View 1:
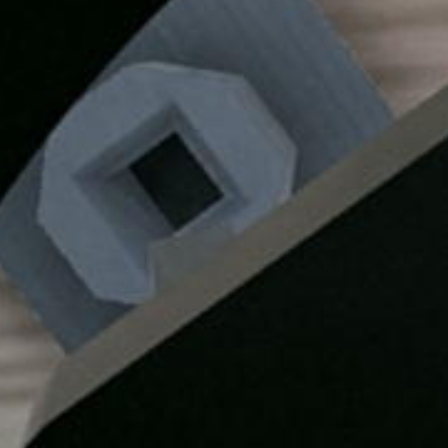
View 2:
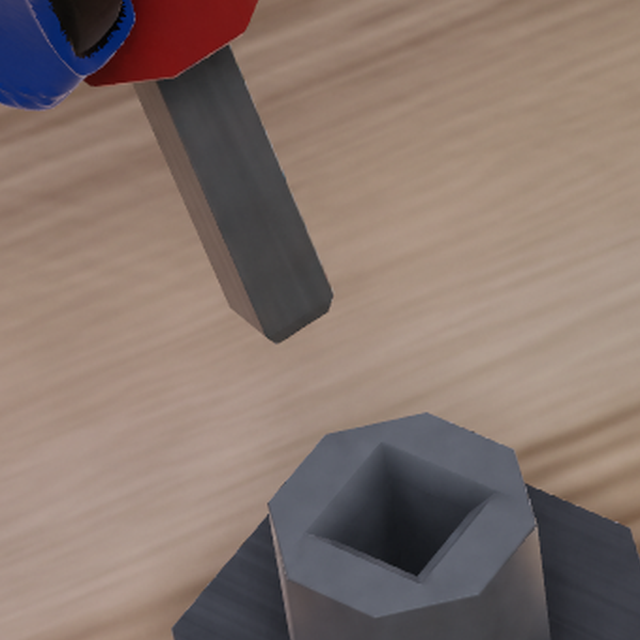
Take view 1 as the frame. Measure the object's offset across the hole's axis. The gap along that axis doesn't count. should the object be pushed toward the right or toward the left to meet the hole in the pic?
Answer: toward the left

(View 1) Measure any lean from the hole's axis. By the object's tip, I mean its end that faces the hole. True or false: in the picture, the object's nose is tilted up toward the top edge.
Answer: True

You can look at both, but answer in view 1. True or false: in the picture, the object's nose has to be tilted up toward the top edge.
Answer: False

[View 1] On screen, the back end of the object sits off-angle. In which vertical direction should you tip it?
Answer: Up

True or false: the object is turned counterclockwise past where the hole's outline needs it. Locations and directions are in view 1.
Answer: False

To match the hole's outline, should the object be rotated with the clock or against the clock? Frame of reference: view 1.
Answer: against

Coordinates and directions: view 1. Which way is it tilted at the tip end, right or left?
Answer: left

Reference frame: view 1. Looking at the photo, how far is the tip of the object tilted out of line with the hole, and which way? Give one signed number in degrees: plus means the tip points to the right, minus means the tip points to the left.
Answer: -9°

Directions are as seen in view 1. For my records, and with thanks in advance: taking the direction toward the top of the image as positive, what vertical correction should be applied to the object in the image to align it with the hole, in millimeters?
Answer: +4.4 mm

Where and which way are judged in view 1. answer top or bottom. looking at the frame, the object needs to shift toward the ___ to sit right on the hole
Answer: top

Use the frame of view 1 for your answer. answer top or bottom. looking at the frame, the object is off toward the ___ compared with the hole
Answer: bottom
